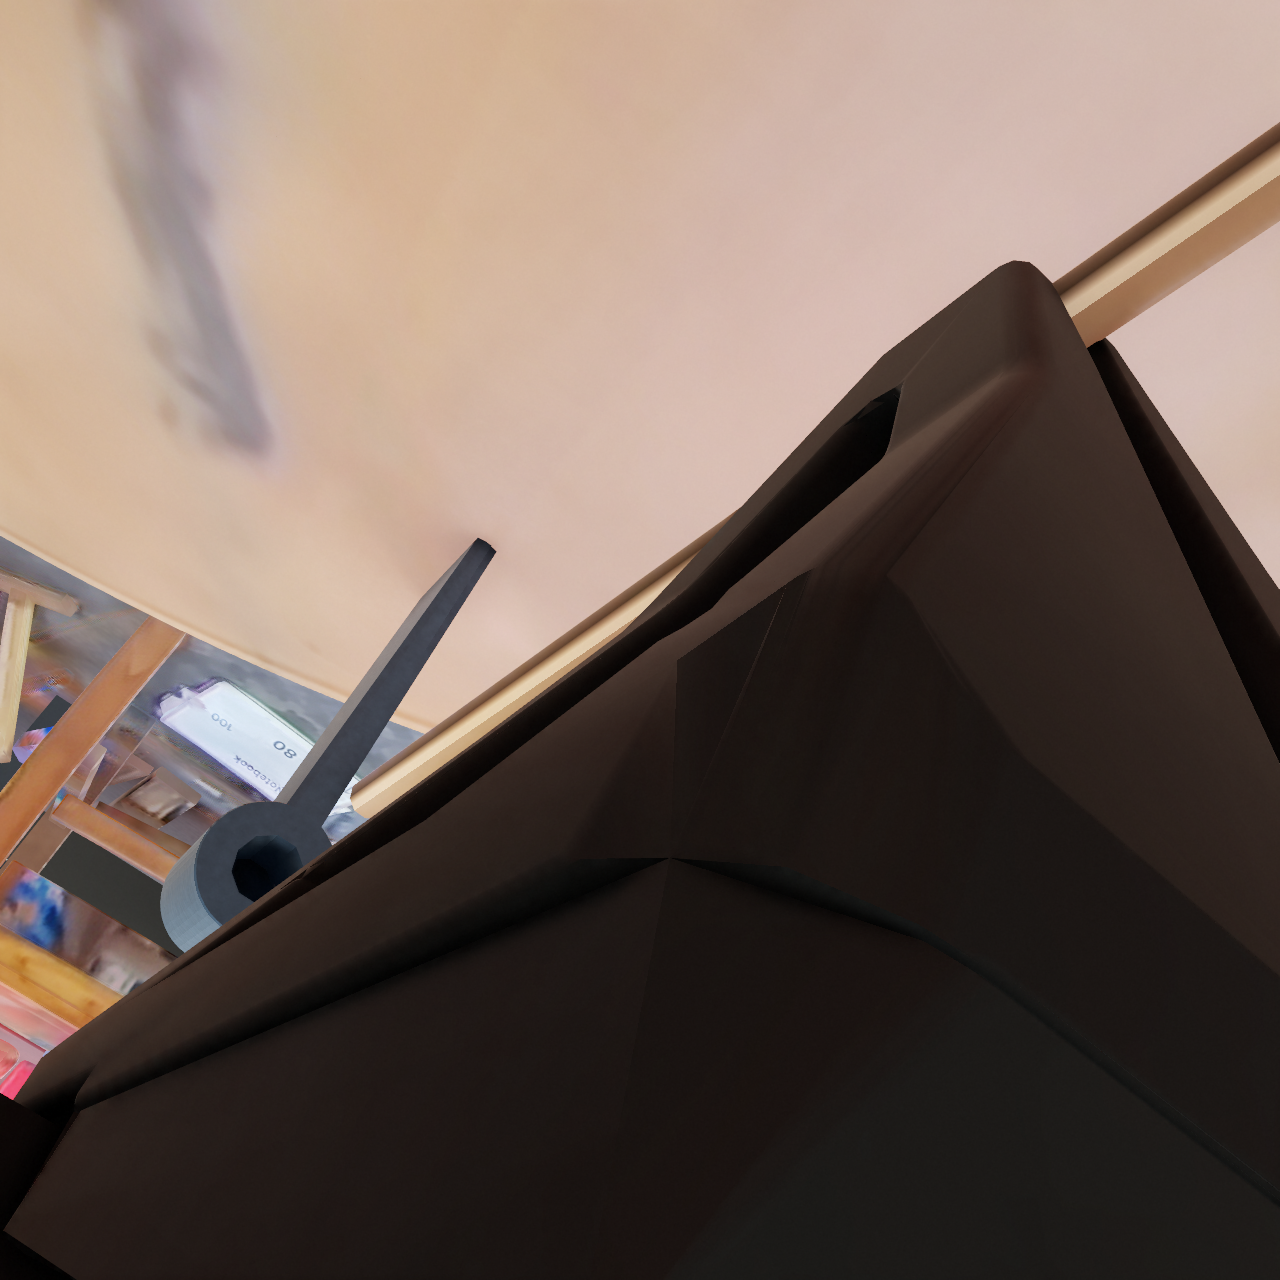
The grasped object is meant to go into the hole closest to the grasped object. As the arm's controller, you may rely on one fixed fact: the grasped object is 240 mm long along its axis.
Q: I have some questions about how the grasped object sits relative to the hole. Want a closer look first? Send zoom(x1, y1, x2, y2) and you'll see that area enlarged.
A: zoom(190, 740, 470, 1020)
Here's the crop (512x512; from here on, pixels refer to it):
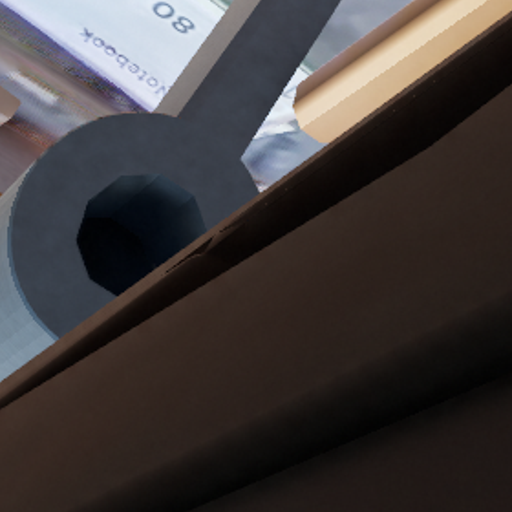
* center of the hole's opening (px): [142, 236]
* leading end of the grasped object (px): [323, 110]
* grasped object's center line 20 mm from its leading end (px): [441, 29]
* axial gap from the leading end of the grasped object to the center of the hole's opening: 26.7 mm
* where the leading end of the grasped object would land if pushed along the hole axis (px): [232, 177]
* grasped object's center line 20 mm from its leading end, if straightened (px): [406, 48]

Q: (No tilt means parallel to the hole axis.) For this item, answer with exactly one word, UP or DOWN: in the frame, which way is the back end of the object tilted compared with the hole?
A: UP

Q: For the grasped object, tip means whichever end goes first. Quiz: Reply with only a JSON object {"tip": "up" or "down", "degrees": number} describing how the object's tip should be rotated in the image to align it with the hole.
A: {"tip": "up", "degrees": 5}

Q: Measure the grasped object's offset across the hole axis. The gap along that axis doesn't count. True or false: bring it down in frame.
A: True

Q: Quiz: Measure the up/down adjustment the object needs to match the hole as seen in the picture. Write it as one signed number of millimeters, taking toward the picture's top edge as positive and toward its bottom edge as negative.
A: -5.6 mm

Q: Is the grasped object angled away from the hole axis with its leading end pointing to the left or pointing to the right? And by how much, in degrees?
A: left, 7 deg

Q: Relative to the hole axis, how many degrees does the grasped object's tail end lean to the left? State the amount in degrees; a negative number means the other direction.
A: -7
